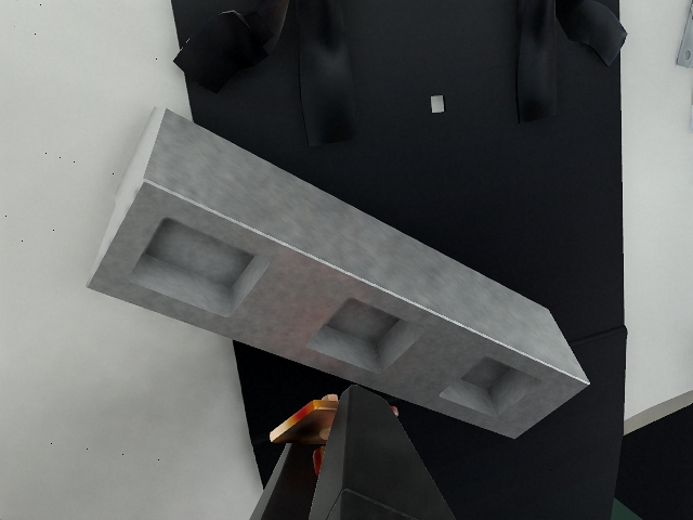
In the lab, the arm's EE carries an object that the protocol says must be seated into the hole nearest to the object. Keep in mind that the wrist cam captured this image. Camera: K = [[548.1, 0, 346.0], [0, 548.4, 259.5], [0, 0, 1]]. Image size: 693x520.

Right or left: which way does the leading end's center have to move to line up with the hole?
Right
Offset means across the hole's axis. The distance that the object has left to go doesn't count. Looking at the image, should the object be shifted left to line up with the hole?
No
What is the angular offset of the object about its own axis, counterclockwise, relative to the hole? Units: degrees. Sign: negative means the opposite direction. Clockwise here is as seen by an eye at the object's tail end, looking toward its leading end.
1
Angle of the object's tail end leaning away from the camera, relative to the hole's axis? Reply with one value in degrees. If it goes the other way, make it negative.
15
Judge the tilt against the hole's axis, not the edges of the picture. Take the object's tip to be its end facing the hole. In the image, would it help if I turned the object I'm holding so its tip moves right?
Yes
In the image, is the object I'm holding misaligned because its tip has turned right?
No
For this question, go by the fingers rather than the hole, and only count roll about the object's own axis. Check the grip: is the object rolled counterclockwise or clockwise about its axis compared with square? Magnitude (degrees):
Counterclockwise, 1°
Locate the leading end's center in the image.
[329, 397]
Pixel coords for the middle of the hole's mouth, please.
[365, 338]
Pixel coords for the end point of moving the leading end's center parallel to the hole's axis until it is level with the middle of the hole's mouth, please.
[323, 344]
